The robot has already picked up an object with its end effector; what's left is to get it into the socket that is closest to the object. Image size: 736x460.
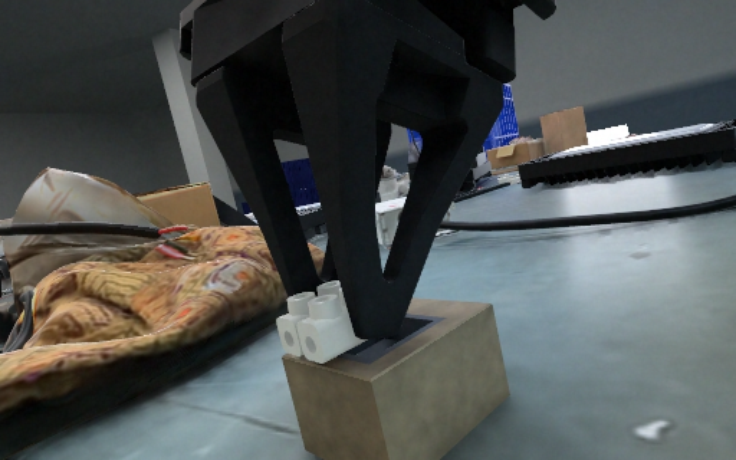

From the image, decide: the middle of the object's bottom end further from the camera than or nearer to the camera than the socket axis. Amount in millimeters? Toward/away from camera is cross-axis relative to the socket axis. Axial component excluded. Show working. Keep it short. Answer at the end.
Leading end at (338, 340), socket at (375, 333)
Gap along the axis ≈ 3.6 mm
Pushed straight in, it lands at (340, 352)
Its miss has a component of 10.1 px nearer to the camera
Scale that way ≈ 1.19 px/mm
Offset = 10.1 / 1.19 = 8.5 mm
=> 8.5 mm nearer

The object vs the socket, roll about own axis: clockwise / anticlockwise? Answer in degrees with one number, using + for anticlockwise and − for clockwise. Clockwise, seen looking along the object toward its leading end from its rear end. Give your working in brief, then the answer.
Across its leading end, its midline runs from (303, 358) to (368, 325)
Matched to the socket, that would run from (304, 358) to (368, 325)
So it's rolled about 2° clockwise
=> -2

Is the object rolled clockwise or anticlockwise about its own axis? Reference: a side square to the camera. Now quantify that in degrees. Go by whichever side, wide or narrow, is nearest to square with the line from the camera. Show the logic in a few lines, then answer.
Across its leading end, its midline runs from (303, 358) to (368, 325)
Square to the camera, that would run from (296, 351) to (378, 330)
So it's rolled about 33° anticlockwise
=> 33° anticlockwise

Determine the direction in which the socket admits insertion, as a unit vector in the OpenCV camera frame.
[0.22, 0.97, 0.12]
